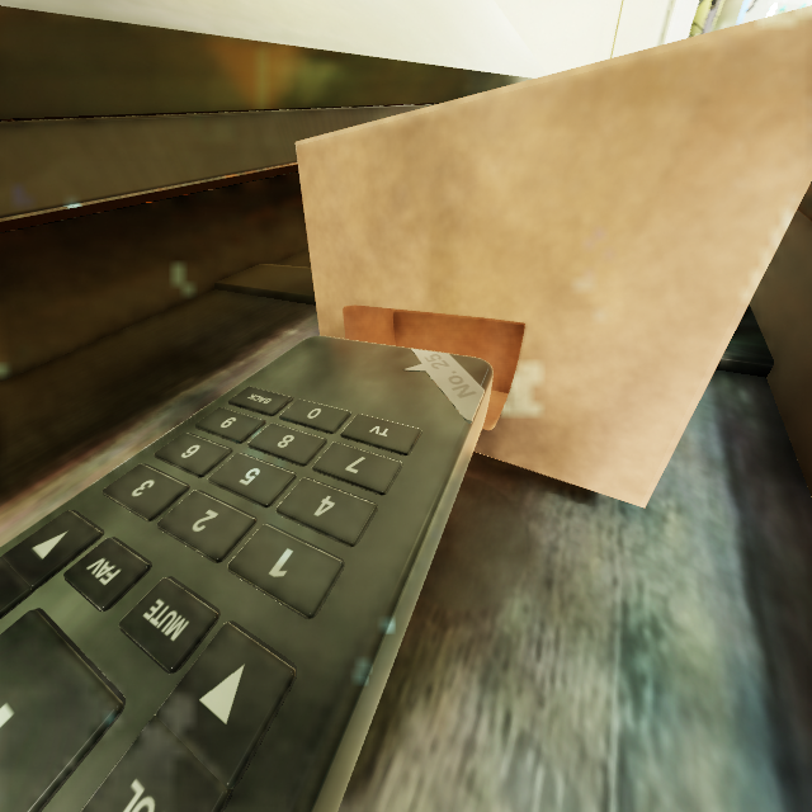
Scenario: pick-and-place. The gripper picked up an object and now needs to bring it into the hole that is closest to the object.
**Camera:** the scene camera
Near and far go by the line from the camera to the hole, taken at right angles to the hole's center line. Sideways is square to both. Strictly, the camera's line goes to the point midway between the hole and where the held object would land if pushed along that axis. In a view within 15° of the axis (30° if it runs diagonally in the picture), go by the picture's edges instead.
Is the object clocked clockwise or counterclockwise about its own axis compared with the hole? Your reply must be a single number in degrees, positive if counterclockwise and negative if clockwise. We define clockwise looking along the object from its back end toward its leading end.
-1

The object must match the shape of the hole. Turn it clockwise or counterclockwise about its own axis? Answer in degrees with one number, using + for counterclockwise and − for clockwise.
1

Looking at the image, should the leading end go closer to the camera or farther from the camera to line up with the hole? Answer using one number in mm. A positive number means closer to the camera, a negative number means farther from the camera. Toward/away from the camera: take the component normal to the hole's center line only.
4.5

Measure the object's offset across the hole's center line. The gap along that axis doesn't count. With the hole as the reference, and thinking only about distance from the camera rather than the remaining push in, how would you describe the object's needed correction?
Closer to the camera

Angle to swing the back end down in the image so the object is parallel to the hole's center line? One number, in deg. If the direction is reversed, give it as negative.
-14

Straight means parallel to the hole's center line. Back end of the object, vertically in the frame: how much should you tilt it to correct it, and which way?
14°, up

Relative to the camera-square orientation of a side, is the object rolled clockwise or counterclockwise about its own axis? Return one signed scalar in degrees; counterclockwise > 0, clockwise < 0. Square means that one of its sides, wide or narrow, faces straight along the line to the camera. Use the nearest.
36
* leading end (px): (398, 386)
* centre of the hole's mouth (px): (417, 364)
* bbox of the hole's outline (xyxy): [343, 305, 521, 429]
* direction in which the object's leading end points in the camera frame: [0.42, -0.60, 0.68]
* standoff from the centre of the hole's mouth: 7.0 mm
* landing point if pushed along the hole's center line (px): (411, 378)
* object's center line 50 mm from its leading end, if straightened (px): (210, 500)
